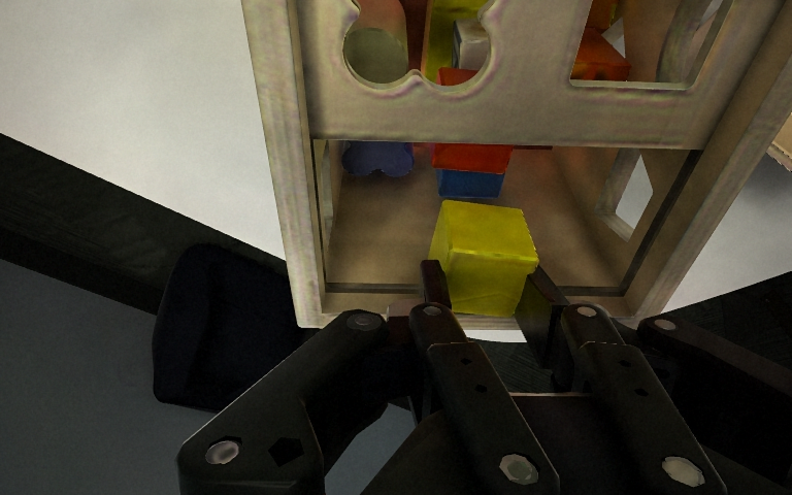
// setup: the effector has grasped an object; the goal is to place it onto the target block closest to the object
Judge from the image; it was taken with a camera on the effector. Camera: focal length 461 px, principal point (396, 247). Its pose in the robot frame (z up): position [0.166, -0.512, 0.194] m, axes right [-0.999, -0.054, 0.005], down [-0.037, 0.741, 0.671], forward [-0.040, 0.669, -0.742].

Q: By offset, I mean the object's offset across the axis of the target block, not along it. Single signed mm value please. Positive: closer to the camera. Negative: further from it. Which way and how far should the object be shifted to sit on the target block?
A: -3
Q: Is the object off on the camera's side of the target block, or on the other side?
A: the camera's side
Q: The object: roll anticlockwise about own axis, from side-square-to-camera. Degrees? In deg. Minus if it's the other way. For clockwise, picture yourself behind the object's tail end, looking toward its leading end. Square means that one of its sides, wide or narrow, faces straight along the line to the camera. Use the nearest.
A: -23
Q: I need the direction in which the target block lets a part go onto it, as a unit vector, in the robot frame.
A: [0.00, 0.00, -1.00]
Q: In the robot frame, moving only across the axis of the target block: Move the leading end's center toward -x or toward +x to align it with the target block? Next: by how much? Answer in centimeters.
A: -x, 0.6 cm
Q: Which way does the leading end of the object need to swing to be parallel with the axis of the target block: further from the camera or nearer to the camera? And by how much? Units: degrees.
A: 0°
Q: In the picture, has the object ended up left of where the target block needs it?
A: Yes
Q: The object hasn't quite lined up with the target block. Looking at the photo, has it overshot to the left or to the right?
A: It has overshot to the left.
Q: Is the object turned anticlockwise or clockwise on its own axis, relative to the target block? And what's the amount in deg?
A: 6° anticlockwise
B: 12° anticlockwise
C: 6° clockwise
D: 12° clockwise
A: C
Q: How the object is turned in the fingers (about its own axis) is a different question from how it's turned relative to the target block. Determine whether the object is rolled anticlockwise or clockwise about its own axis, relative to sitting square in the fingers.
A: clockwise
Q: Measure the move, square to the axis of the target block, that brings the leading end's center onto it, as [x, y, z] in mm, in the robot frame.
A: [-6.4, 0.6, 0.0]
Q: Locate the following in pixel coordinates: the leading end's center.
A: (472, 234)
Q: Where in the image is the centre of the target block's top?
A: (474, 172)
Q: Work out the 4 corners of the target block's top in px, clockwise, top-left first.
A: (446, 142), (512, 145), (499, 200), (438, 197)
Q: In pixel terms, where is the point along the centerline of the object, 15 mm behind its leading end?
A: (478, 261)
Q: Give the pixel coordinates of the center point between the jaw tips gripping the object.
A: (475, 283)
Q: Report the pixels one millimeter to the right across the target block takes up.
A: 2.2
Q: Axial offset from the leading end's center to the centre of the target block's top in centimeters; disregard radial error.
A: 4.5 cm
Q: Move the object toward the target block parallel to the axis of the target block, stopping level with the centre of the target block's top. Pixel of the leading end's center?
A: (460, 171)
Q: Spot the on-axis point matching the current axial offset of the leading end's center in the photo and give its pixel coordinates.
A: (489, 236)
